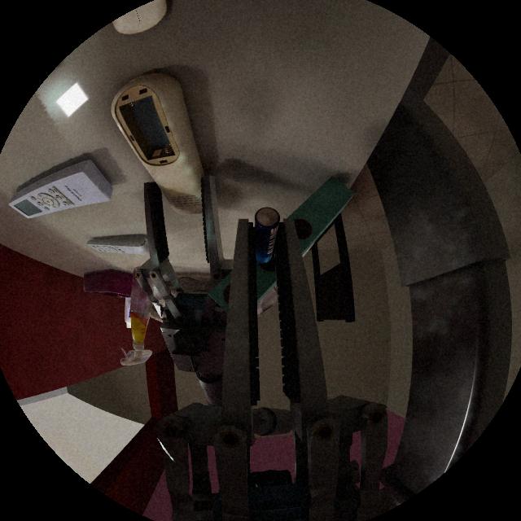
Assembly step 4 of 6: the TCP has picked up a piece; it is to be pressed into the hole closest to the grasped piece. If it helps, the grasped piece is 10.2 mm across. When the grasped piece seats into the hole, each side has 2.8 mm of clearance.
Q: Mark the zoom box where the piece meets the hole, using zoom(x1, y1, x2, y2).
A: zoom(200, 210, 300, 310)
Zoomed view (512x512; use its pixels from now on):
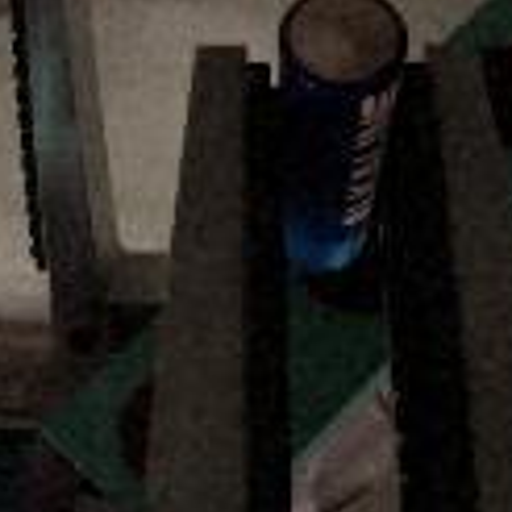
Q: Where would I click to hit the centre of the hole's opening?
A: [360, 253]
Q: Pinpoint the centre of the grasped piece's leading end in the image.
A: [322, 231]
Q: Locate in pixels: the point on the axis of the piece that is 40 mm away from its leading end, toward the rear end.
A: [341, 55]
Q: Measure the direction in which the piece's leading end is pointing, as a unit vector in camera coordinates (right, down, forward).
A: [-0.03, 0.33, 0.94]
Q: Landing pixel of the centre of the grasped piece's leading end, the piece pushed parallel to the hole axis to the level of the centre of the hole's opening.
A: [317, 268]
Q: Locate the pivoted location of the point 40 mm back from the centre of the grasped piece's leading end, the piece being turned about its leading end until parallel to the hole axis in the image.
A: [342, 75]
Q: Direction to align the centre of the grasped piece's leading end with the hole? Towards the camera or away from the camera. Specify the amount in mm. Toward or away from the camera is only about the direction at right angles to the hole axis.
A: Away, 3 mm
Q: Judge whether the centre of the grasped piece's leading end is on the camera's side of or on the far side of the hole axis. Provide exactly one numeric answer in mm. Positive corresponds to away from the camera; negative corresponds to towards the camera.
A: -3
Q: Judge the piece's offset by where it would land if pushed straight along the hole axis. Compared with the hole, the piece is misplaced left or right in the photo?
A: Left
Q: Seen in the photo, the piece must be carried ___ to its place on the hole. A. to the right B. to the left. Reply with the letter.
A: A
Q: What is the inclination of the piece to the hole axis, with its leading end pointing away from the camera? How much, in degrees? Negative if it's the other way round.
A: -2.6
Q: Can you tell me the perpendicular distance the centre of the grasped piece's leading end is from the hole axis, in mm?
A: 6 mm
